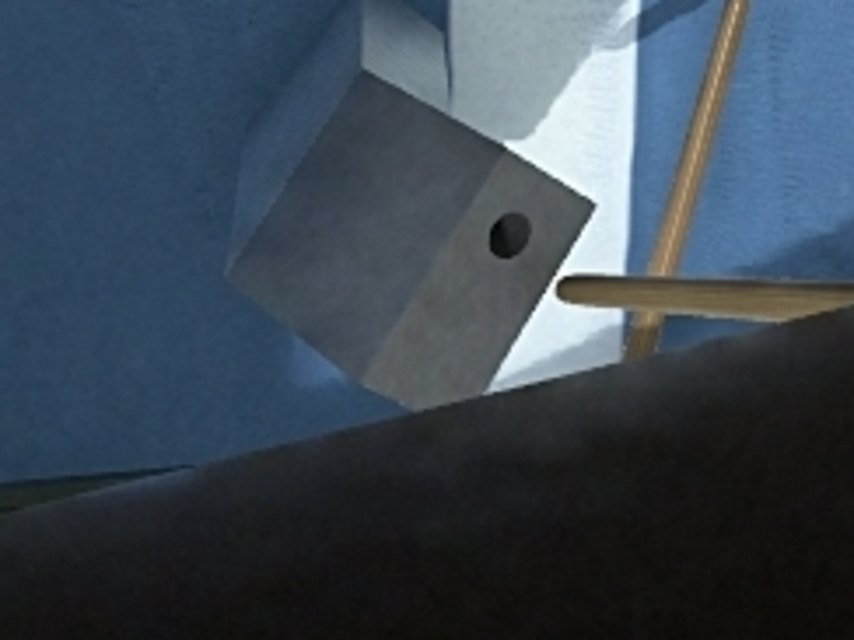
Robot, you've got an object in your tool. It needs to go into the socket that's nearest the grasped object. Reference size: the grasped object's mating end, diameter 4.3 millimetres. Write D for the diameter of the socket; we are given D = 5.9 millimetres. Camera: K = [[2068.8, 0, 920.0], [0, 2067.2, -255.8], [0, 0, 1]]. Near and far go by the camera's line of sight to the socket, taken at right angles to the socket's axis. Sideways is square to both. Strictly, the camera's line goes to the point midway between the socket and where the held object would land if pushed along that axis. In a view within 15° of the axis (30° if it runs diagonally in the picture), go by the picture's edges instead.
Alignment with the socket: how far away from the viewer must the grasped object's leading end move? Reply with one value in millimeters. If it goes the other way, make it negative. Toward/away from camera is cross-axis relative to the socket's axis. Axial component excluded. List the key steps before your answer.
Leading end at (561, 288), socket at (509, 235)
Gap along the axis ≈ 0.5 mm
Pushed straight in, it lands at (559, 287)
Its miss has a component of 69.6 px away from the viewer
Scale that way ≈ 6.38 px/mm
Offset = 69.6 / 6.38 = 10.9 mm
=> -10.9
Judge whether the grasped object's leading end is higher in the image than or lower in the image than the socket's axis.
Lower
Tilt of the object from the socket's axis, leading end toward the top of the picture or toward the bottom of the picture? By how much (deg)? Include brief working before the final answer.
Leading end at (561, 288)
30 mm back along its center line: (713, 297)
If it were straight, that would be at (702, 376)
The difference has a component of 73.5 px toward the top of the picture
At about 9.13 px/mm, that's 73.5 / 9.13 = 8.1 mm
Its tail end leans asin(8.1 / 30) = 16° that way, so its leading end points toward the bottom of the picture
=> 16° down
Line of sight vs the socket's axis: 37°
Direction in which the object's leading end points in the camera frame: [-0.70, 0.15, 0.70]
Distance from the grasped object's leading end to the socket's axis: 11.1 mm
